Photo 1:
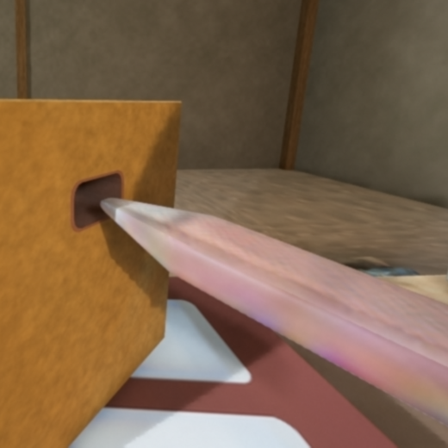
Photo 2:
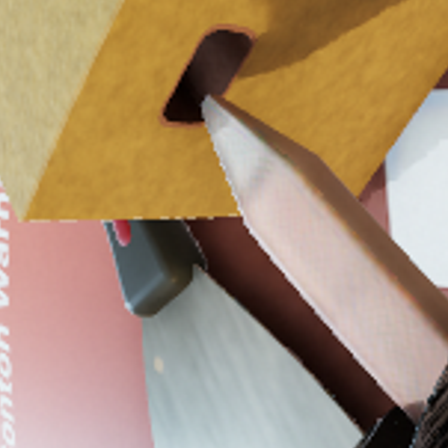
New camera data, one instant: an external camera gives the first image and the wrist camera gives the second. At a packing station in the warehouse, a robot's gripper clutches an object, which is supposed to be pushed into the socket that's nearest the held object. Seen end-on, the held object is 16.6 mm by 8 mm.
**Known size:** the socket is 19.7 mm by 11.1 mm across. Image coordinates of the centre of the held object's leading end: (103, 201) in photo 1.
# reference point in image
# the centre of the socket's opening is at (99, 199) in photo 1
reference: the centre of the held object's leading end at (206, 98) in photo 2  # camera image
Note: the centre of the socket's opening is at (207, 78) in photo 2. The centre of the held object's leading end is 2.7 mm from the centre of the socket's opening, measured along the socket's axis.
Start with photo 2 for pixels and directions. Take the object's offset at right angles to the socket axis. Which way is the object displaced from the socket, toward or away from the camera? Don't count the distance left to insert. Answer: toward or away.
away
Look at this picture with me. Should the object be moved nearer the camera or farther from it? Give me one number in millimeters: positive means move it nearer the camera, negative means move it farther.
+1 mm
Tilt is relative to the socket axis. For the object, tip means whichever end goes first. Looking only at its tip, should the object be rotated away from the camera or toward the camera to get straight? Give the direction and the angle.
Away from the camera, 9°
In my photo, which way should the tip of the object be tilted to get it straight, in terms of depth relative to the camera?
Away from the camera
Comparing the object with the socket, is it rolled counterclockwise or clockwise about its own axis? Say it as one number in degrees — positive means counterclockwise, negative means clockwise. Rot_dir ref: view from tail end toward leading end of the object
+2
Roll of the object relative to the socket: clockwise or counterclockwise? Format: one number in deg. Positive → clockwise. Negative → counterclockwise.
-2
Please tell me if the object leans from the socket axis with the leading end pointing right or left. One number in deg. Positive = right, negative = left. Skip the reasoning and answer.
-1
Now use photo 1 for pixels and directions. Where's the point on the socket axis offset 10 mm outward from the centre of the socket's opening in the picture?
(136, 207)
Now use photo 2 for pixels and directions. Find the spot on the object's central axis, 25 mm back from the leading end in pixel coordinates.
(294, 207)
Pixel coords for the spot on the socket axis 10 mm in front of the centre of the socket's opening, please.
(235, 115)
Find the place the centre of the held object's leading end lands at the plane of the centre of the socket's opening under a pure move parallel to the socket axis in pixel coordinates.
(199, 88)
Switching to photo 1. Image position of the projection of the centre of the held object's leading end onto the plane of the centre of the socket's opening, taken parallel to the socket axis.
(94, 199)
